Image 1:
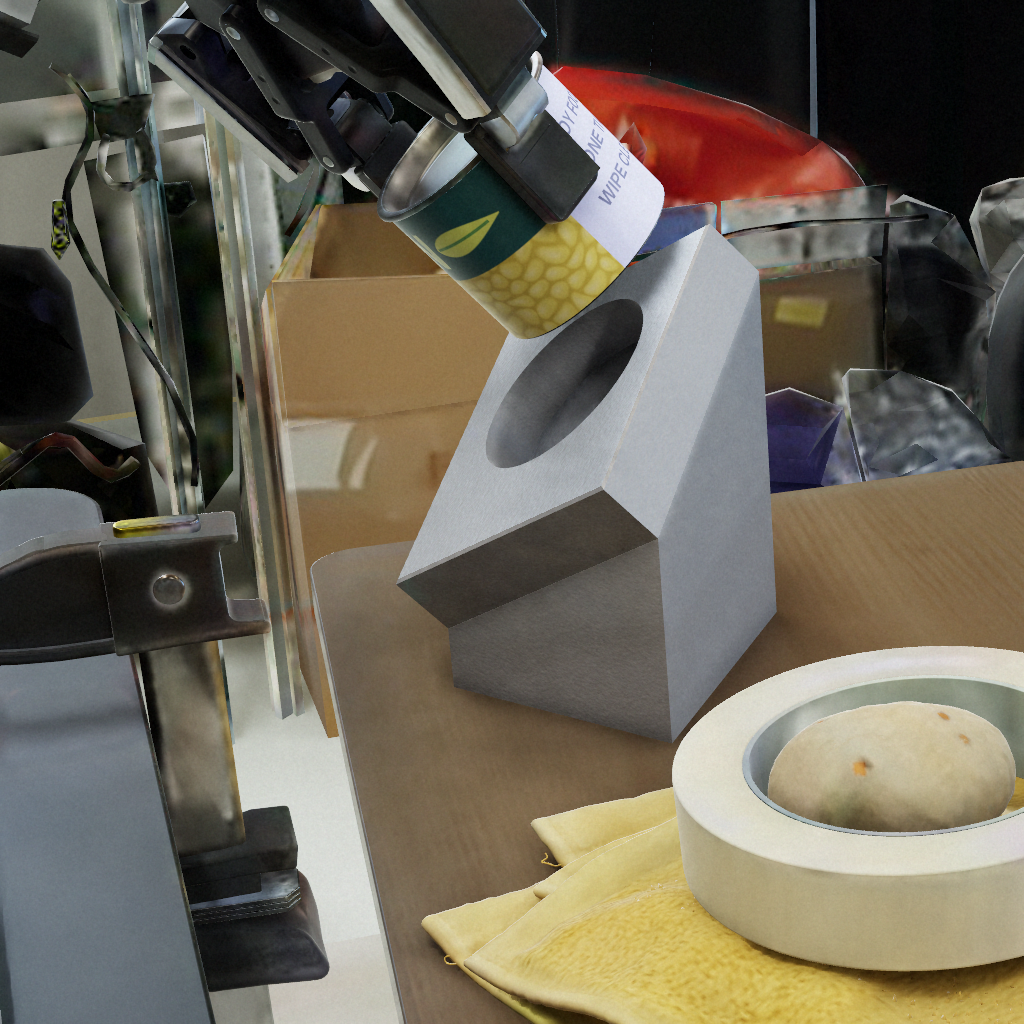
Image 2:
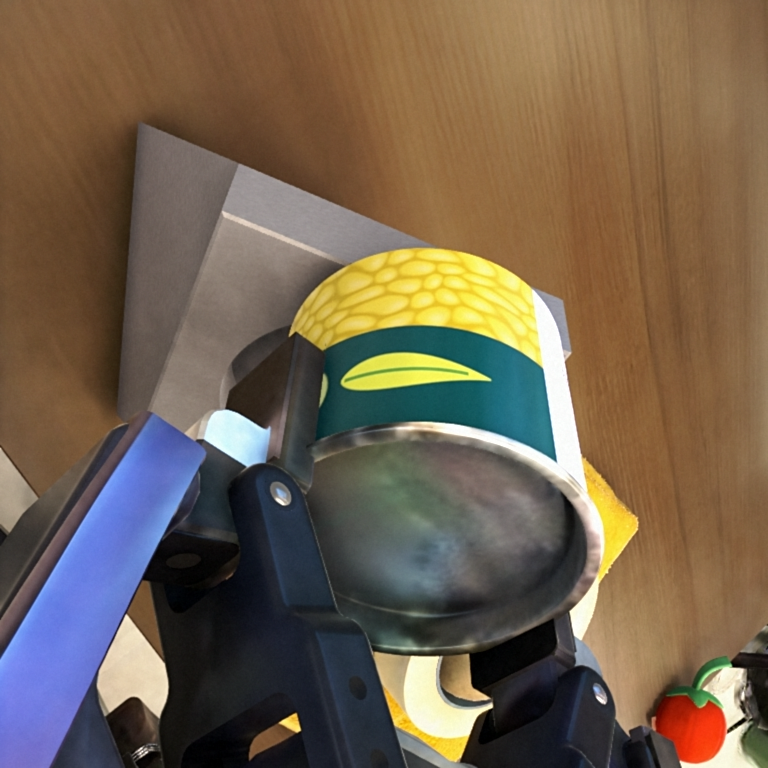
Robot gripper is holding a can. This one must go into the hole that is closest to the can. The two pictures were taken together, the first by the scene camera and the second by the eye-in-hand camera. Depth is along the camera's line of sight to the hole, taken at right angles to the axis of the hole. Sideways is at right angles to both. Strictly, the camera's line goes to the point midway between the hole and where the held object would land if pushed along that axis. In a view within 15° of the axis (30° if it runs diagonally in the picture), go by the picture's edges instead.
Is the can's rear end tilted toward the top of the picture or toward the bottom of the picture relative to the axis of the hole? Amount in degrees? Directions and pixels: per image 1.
Up, 1 degree
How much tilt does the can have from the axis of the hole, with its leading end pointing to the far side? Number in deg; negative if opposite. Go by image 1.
-1
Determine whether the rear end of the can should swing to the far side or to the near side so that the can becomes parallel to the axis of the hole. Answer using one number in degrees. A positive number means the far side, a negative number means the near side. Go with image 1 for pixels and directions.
-1
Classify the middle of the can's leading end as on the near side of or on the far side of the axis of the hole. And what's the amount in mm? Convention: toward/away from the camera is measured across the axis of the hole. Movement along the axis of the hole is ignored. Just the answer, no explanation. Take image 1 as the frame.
Far side, 20.7 mm
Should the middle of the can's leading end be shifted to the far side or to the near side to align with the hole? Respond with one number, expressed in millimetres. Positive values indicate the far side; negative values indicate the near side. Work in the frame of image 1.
-20.7
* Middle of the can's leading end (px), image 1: [587, 259]
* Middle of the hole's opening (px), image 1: [563, 382]
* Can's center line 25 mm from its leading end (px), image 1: [529, 204]
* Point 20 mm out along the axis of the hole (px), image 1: [515, 339]
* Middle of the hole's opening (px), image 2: [338, 414]
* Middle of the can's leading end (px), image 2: [423, 363]
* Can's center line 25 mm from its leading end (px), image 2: [421, 439]
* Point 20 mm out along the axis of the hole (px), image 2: [330, 470]
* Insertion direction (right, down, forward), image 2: [0.06, -0.67, 0.74]
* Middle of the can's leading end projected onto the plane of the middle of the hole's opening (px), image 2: [424, 328]
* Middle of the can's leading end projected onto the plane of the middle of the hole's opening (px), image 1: [616, 287]
